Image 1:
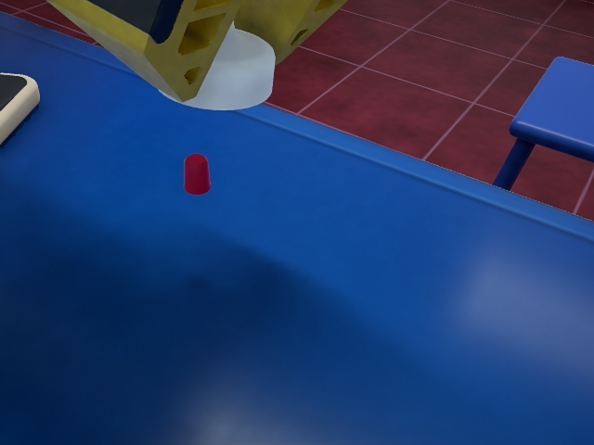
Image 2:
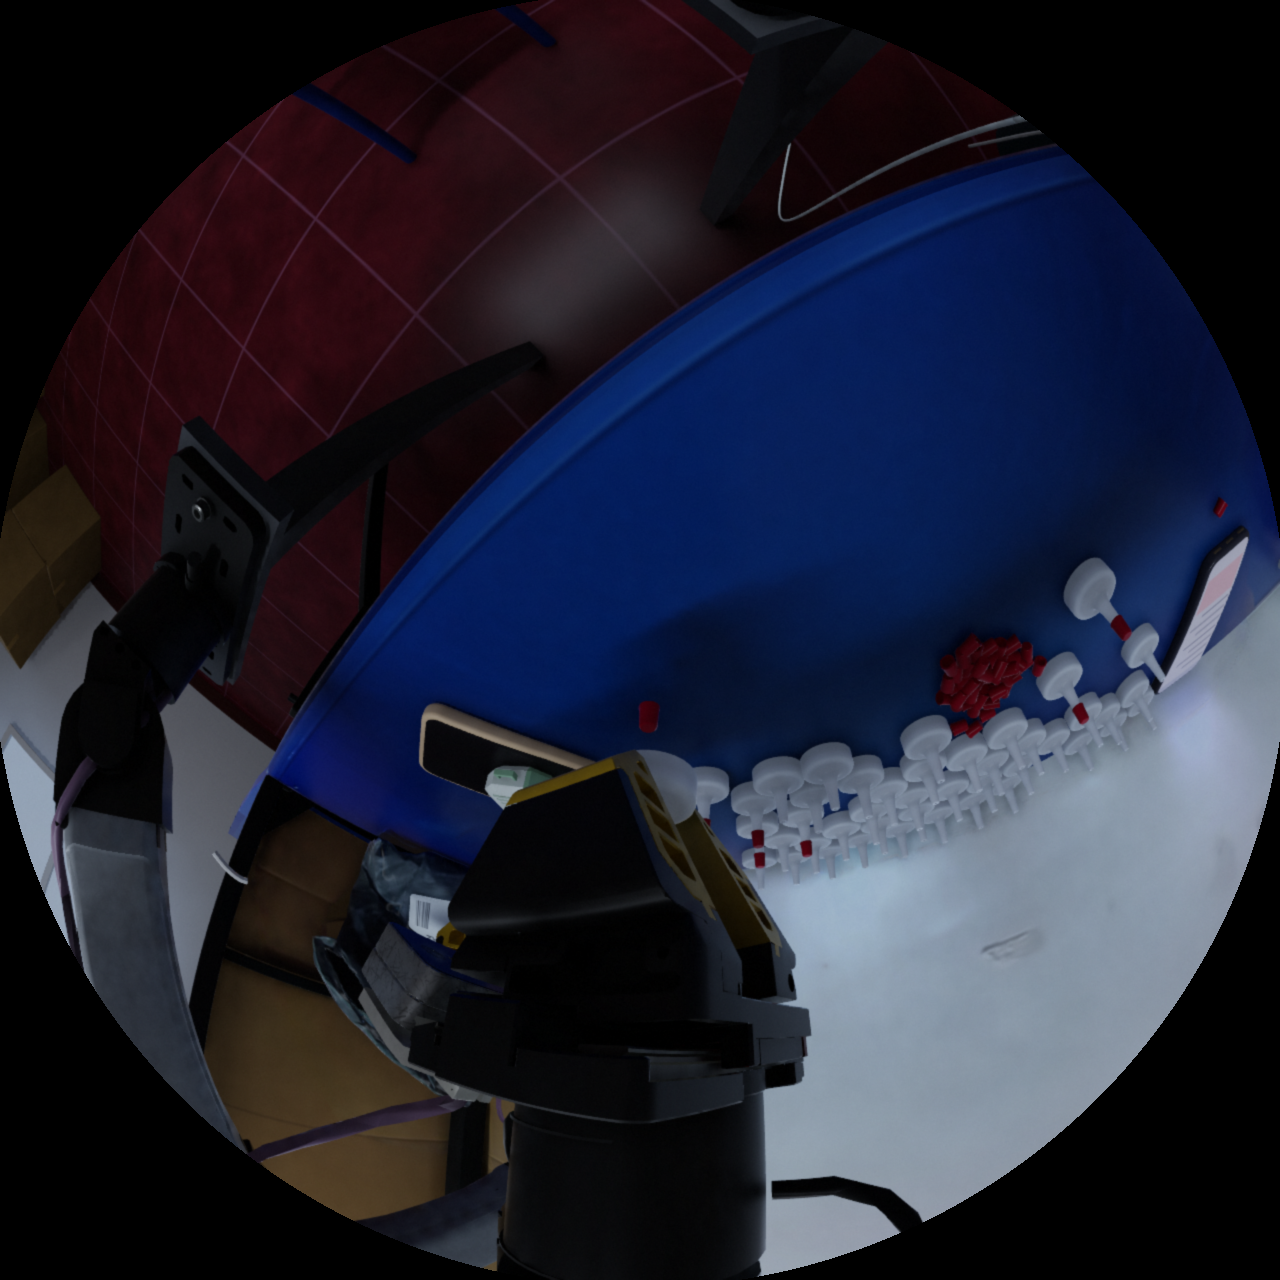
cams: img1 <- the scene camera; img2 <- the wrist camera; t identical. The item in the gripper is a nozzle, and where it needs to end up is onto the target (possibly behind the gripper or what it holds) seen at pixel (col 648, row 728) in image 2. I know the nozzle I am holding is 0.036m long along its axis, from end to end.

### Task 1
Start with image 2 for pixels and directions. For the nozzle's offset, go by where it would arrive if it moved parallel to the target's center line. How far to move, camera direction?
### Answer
5.9 mm away from the camera.

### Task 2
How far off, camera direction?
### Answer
5.9 mm too close to the camera.

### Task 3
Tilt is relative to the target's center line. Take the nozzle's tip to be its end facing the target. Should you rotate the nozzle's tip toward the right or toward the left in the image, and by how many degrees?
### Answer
Toward the left, 3°

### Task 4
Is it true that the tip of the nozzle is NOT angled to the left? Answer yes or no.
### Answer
yes

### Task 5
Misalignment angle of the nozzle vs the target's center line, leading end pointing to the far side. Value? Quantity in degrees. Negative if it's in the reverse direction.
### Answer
+5

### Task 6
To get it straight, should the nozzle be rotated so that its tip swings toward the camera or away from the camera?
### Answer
Toward the camera
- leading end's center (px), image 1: (213, 84)
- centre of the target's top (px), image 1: (195, 158)
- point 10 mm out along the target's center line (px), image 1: (193, 130)
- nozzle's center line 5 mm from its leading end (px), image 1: (214, 67)
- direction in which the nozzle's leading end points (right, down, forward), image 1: [-0.13, 0.81, 0.58]
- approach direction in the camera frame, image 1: [-0.06, 0.76, 0.64]
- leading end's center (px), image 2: (650, 778)
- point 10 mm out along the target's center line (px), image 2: (646, 750)
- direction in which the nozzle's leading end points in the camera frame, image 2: [0.11, -0.61, 0.78]
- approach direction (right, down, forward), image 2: [0.06, -0.68, 0.73]
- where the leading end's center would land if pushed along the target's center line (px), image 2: (653, 719)
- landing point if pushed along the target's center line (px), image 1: (216, 159)
